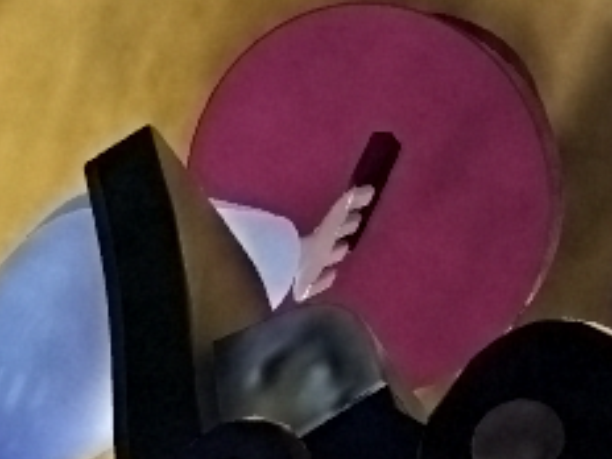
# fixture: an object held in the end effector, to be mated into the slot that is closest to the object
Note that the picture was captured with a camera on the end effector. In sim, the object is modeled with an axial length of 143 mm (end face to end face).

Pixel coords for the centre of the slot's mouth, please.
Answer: (363, 191)

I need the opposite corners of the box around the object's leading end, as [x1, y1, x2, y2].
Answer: [321, 184, 376, 287]

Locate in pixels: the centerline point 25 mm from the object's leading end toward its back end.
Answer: (316, 247)

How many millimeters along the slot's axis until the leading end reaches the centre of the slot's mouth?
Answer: Hard to tell from nearly end-on: roughly 10 to 40 mm. A side view would help.

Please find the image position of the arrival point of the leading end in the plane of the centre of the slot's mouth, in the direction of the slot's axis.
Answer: (378, 227)

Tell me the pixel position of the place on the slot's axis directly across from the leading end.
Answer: (332, 196)

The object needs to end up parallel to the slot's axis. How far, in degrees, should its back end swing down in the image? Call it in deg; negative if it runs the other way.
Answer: -1.0

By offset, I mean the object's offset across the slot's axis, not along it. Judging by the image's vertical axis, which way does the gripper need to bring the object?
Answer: Up

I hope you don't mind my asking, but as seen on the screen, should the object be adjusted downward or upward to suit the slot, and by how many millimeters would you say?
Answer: Upward, 6.2 mm

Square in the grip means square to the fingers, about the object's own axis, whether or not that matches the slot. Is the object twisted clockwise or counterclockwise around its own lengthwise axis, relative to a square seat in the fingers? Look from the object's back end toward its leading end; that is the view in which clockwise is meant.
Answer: counterclockwise

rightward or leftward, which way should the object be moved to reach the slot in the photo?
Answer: leftward
